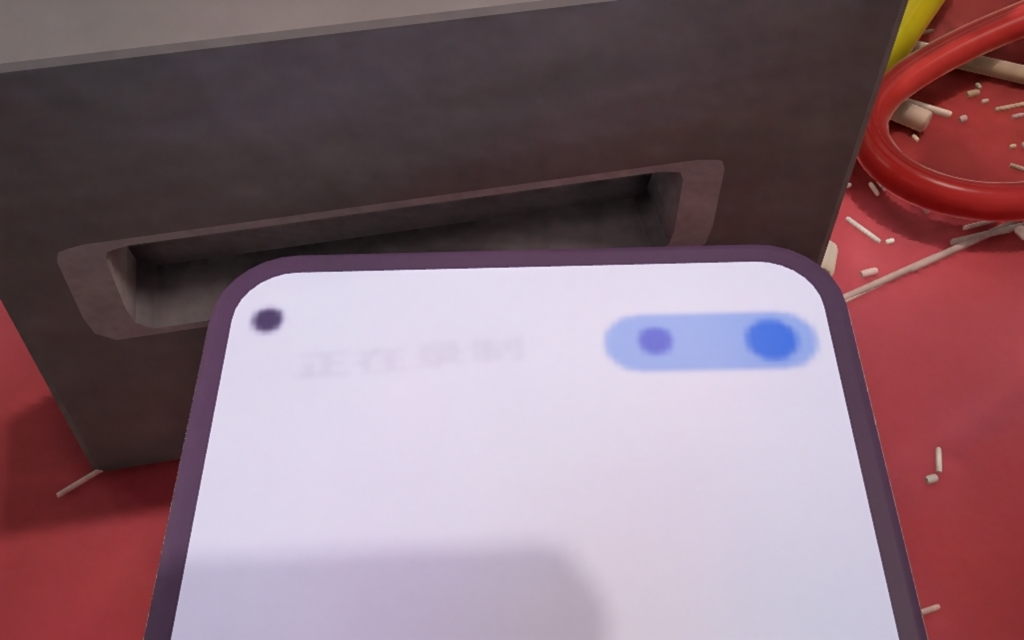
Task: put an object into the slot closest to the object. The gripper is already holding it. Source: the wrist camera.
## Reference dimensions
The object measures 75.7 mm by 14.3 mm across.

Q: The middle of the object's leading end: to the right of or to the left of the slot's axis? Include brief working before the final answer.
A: Leading end at (526, 280), slot at (407, 250)
Gap along the axis ≈ 15.1 mm
Pushed straight in, it lands at (503, 197)
Its miss has a component of 106.0 px to the right
Scale that way ≈ 7.27 px/mm
Offset = 106.0 / 7.27 = 14.6 mm
Answer: right
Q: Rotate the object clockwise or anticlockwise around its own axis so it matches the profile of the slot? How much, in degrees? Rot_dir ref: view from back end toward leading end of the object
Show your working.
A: Across its leading end, its midline runs from (268, 286) to (786, 274)
Matched to the slot, that would run from (267, 279) to (785, 280)
So it's rolled about 2° anticlockwise
Answer: clockwise, 2°
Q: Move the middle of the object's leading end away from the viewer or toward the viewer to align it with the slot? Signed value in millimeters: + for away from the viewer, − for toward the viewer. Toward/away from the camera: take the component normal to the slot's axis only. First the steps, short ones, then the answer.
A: Leading end at (526, 280), slot at (407, 250)
Gap along the axis ≈ 15.1 mm
Pushed straight in, it lands at (503, 197)
Its miss has a component of 30.4 px toward the viewer
Scale that way ≈ 5.01 px/mm
Offset = 30.4 / 5.01 = 6.1 mm
Answer: 6.1
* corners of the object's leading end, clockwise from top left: (258, 251), (795, 238), (778, 306), (278, 318)
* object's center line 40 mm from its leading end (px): (531, 570)
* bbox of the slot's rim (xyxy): [101, 168, 685, 331]
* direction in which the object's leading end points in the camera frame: [0.00, -0.79, 0.62]
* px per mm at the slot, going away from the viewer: 4.9
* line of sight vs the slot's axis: 47°
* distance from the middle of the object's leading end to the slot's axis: 15.8 mm
